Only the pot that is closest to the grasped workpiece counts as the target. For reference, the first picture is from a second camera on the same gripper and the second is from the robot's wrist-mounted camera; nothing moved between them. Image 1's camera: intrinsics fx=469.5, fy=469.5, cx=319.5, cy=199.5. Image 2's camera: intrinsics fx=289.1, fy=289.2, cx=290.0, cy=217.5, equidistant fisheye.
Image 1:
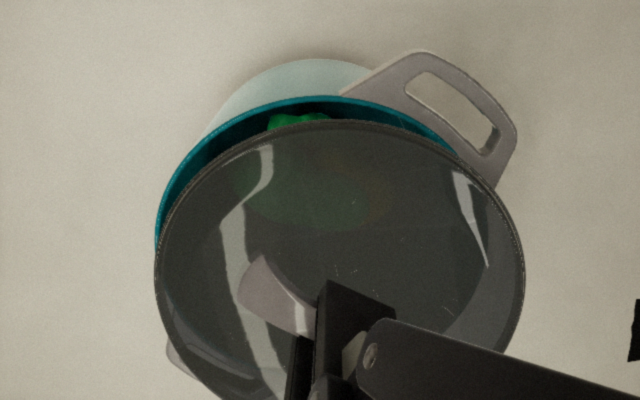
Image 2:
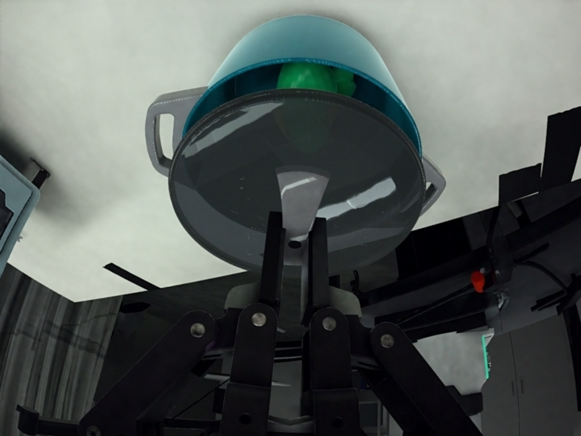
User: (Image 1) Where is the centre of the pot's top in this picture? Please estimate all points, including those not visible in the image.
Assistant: (322, 261)

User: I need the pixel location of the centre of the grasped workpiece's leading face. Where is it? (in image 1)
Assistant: (336, 296)

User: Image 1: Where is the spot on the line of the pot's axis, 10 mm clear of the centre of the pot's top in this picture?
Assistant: (323, 278)

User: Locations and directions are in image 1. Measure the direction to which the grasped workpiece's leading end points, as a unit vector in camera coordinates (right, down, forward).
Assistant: [0.04, -0.40, 0.92]

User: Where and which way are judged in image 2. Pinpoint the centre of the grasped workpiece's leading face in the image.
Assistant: (296, 208)

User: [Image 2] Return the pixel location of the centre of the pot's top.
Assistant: (299, 174)

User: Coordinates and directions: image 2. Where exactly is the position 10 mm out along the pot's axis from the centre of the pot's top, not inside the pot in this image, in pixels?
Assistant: (298, 190)

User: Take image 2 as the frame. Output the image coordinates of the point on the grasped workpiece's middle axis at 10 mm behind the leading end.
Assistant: (295, 226)

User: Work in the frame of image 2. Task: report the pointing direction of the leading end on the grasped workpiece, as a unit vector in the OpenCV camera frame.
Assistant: [0.04, -0.76, 0.64]

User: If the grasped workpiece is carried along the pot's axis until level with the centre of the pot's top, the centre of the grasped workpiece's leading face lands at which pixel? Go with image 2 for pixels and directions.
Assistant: (298, 181)

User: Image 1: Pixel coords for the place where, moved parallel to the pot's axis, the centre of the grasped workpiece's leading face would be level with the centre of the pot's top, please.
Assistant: (334, 266)

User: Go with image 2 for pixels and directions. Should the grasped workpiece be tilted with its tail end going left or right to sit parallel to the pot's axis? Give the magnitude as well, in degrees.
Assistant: 1 degree left

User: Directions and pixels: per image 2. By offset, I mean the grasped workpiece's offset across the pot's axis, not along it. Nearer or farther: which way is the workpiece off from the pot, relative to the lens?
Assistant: Farther

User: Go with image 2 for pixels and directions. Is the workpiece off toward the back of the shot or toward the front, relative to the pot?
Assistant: Toward the back

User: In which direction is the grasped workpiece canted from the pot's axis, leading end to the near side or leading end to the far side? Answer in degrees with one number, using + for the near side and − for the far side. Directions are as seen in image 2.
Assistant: -4

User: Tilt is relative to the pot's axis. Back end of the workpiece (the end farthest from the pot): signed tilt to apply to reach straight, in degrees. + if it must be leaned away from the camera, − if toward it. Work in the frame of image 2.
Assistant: 4°

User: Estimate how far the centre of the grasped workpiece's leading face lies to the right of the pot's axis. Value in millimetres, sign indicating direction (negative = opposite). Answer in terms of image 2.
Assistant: -1

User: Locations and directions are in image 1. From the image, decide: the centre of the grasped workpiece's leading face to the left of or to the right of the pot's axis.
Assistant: right

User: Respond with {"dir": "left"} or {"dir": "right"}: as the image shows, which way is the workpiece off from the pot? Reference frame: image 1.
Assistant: {"dir": "right"}
